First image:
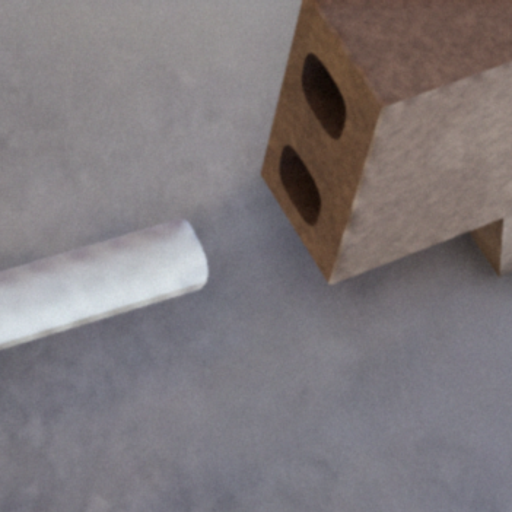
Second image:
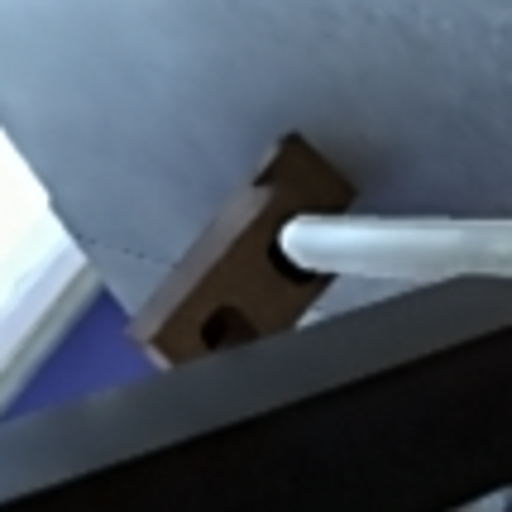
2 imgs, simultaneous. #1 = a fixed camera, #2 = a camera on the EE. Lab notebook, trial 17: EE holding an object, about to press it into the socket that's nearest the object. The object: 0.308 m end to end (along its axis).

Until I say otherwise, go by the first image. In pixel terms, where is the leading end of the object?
(197, 251)

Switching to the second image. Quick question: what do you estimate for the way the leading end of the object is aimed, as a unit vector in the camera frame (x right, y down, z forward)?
[-0.57, 0.02, 0.82]

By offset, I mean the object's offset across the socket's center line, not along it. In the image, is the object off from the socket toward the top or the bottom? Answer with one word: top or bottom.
top

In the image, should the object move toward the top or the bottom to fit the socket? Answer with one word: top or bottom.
bottom

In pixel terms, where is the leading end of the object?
(303, 243)

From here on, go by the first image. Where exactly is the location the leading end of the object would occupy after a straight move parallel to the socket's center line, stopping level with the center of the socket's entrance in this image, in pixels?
(317, 206)

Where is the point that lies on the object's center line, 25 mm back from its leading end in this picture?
(46, 299)

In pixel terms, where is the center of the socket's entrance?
(299, 185)

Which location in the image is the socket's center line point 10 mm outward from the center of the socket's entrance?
(245, 205)

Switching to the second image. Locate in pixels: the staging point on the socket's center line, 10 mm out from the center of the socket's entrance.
(309, 255)

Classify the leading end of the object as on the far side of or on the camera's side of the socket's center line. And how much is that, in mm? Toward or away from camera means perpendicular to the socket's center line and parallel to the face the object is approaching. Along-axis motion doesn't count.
camera's side, 5.1 mm

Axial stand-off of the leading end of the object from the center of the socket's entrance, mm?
21.8 mm

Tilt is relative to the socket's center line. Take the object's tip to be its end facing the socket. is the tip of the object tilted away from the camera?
no

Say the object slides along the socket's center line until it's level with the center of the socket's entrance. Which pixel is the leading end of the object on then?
(275, 244)

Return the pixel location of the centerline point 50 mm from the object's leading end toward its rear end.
(414, 243)

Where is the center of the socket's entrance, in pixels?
(296, 255)
